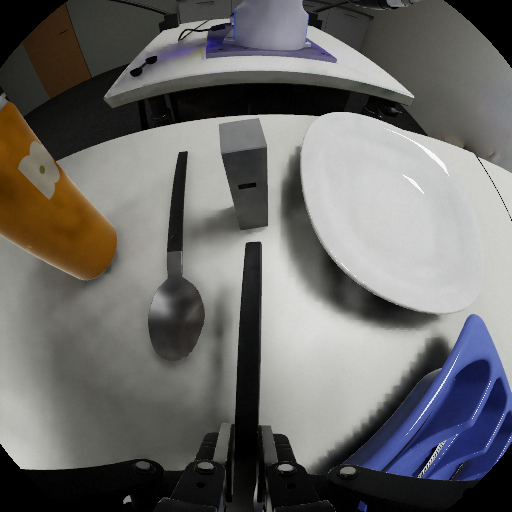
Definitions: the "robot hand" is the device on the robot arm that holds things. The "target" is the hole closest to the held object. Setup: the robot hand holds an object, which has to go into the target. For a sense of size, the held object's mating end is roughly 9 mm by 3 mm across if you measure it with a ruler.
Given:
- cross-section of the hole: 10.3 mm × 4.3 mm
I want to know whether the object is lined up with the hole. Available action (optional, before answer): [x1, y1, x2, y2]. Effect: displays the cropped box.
[190, 140, 340, 290]
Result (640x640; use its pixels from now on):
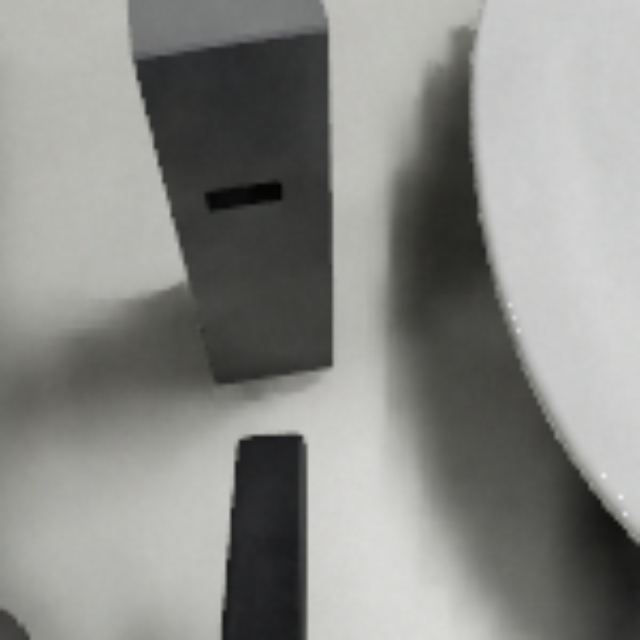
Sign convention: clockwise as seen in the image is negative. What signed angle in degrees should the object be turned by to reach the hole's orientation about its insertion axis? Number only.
-11
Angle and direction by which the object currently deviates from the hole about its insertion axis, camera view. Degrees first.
11° counterclockwise
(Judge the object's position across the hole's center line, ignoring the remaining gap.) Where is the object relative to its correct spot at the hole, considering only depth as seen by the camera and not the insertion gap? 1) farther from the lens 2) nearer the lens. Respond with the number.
1
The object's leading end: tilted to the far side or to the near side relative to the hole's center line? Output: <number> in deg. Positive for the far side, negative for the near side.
2
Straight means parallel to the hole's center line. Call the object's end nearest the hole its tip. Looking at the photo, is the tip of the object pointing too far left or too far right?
It's pointing too far right.
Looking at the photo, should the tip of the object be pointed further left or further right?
It should be pointed further left.
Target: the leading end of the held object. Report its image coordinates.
(272,435)
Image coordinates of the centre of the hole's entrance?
(244,196)
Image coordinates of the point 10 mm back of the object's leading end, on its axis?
(269,510)
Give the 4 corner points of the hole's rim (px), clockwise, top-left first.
(204,192), (281,180), (283,200), (208,211)
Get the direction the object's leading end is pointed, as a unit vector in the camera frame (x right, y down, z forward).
[0.04, -0.92, 0.38]
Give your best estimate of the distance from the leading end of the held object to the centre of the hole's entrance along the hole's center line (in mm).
32.4
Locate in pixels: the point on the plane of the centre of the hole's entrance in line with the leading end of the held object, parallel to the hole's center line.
(239,227)
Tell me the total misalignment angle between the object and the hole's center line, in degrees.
11
